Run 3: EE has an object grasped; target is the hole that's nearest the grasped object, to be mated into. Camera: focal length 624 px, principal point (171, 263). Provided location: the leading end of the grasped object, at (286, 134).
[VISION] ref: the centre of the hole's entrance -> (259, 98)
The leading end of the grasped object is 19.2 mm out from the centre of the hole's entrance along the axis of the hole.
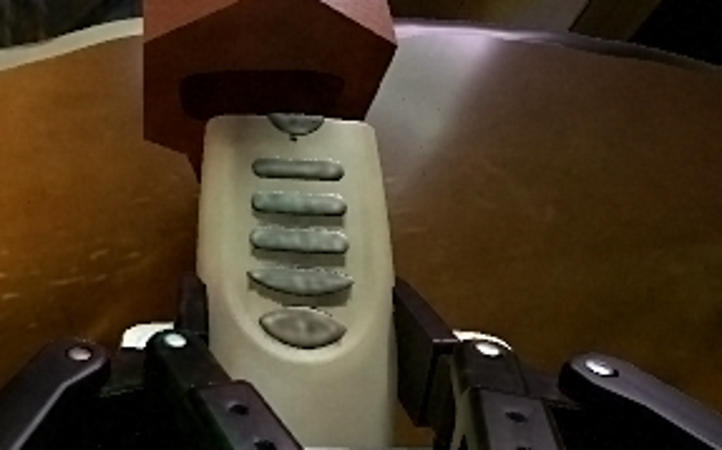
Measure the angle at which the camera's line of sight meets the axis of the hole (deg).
48
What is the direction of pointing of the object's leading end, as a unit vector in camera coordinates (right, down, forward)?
[0.04, -0.92, 0.39]
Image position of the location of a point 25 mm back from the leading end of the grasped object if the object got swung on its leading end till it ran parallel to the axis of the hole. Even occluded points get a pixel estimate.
(296, 205)
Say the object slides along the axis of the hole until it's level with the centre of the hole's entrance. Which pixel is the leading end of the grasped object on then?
(280, 84)
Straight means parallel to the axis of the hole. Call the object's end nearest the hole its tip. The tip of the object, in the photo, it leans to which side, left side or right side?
right
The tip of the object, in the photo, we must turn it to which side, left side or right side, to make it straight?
left
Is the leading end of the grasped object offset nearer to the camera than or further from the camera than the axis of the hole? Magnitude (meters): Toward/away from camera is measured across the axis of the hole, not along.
0.004 m nearer
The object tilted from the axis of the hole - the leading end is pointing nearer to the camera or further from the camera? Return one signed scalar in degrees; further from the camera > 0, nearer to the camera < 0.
-4
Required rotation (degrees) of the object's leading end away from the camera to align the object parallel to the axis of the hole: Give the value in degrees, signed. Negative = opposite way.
4
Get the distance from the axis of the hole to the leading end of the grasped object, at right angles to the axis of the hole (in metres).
0.008
